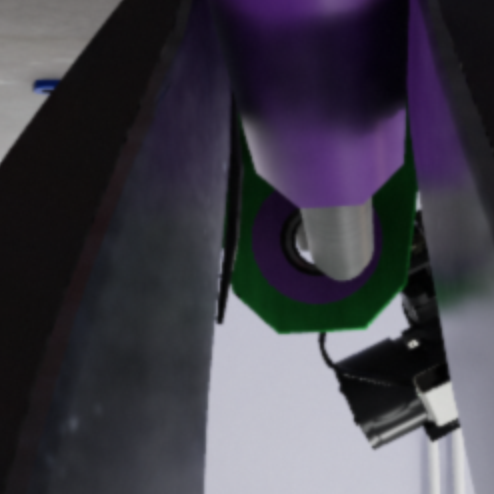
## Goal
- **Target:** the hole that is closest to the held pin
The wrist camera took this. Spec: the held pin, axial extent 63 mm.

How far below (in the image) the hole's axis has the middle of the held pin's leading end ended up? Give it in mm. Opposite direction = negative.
2.8
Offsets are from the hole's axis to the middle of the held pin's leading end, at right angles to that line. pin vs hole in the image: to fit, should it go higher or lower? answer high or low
high
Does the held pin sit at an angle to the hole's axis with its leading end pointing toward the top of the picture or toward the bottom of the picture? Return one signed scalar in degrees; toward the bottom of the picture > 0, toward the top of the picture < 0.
23
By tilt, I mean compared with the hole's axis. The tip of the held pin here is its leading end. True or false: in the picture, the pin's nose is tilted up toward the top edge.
False
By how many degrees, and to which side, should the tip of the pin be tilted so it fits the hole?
3° to the left
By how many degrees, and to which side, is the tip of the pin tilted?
3° to the right
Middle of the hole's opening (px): (317, 239)
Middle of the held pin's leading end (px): (343, 260)
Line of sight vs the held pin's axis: 23°
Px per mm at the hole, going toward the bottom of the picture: 7.2
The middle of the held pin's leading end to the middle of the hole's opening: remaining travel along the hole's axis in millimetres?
Can't tell exactly from nearly end-on: roughly 0 to 7 mm. A look from the side would help.
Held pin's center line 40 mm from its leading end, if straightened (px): (348, 267)
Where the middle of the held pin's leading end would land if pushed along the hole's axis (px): (342, 259)
